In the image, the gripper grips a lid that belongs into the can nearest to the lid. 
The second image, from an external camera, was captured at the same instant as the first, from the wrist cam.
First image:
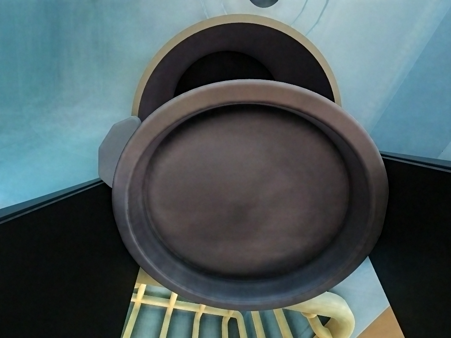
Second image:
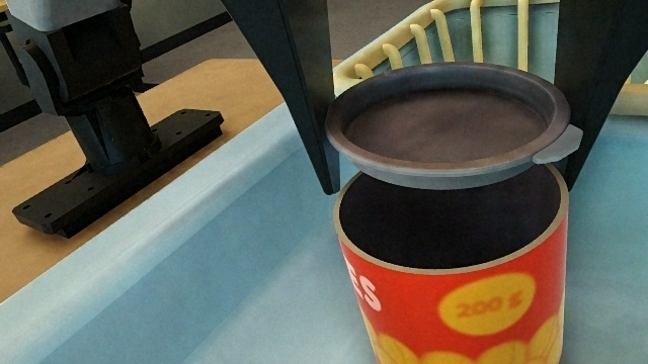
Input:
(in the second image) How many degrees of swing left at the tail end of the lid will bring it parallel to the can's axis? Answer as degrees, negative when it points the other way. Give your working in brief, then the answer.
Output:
Leading end at (441, 132)
10 mm back along its center line: (440, 101)
If it were straight, that would be at (437, 100)
The difference has a component of 3.4 px right
At about 3.69 px/mm, that's 3.4 / 3.69 = 0.9 mm
Its tail end leans asin(0.9 / 10) = 5° that way, so its leading end points left
Final answer: 5

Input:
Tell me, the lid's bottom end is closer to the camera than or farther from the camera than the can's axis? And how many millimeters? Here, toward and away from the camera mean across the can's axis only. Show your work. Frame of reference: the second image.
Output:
The second image: leading end at (441, 132), can at (443, 195)
The first image: leading end at (243, 206), can at (238, 140)
Let g be the gap along the axis, d the offset away from the second image's camera, and s the offset to the right in the second image
s ≈ 1.6 mm
In the second image it looks 18.4 mm out along the axis: 0.82 g + 0.57 d = 18.4
In the first image it looks 18.0 mm out along the axis: 0.31 g + 0.93 d - 0.2 s = 18.0
Solving: g = 11.4 mm, d = 15.9 mm
Final answer: farther, 15.9 mm

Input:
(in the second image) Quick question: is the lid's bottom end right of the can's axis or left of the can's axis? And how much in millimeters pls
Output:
right, 1.6 mm

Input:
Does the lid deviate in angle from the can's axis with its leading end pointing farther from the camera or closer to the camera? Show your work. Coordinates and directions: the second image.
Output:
Leading end at (441, 132)
10 mm back along its center line: (440, 101)
If it were straight, that would be at (437, 100)
The difference has a component of 0.6 px closer to the camera
At about 1.45 px/mm, that's 0.6 / 1.45 = 0.4 mm
Its tail end leans asin(0.4 / 10) = 2° that way, so its leading end points farther from the camera
Final answer: farther

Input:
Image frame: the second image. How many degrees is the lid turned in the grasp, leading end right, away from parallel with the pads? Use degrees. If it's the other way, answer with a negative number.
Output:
1
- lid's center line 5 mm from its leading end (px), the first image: (244, 217)
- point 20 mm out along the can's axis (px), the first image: (248, 167)
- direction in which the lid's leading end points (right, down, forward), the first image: [0.05, -0.39, 0.92]
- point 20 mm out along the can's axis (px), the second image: (434, 131)
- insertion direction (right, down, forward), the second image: [0.23, 0.83, 0.50]
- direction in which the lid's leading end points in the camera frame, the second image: [0.15, 0.82, 0.55]
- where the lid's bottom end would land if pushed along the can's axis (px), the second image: (445, 165)
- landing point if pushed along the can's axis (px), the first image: (239, 186)
